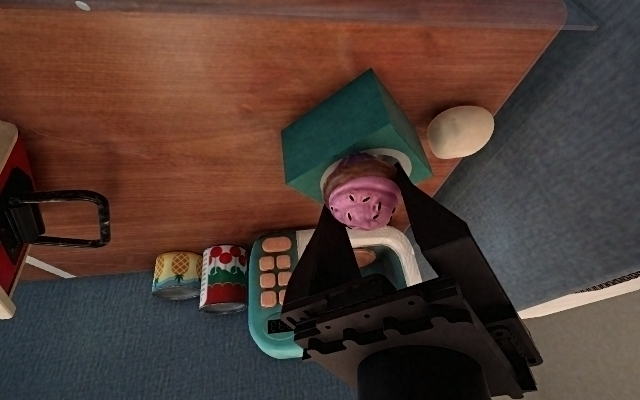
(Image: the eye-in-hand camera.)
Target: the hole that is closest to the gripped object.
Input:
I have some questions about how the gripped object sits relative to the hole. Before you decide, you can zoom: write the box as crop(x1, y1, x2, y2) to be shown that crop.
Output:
crop(230, 20, 470, 260)
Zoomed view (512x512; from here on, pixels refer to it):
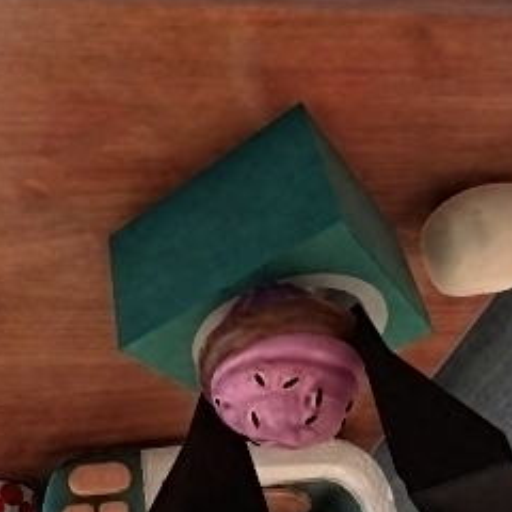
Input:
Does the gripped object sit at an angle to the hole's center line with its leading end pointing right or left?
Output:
Right
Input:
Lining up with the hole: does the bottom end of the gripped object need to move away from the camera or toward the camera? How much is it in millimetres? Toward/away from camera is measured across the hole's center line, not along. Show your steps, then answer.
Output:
Leading end at [271, 310], hole at [289, 338]
Gap along the axis ≈ 2.7 mm
Pushed straight in, it lands at [269, 304]
Its miss has a component of 38.4 px toward the camera
Scale that way ≈ 1.65 px/mm
Offset = 38.4 / 1.65 = 23.3 mm
=> 23.3 mm away
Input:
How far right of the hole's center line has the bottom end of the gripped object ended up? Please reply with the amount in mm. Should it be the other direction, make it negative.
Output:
-3.5
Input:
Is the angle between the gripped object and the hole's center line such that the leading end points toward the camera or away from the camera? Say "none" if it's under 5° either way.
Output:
Away
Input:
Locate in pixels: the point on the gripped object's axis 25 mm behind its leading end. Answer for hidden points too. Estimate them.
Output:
[283, 369]
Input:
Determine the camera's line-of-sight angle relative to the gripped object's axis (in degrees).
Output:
46
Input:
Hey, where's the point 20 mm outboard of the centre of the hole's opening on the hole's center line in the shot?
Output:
[301, 386]
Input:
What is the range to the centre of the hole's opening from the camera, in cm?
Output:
23.4 cm
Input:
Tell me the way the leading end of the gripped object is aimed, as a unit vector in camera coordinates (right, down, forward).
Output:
[-0.07, -0.78, 0.63]
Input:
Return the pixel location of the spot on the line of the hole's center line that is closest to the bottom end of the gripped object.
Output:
[291, 345]
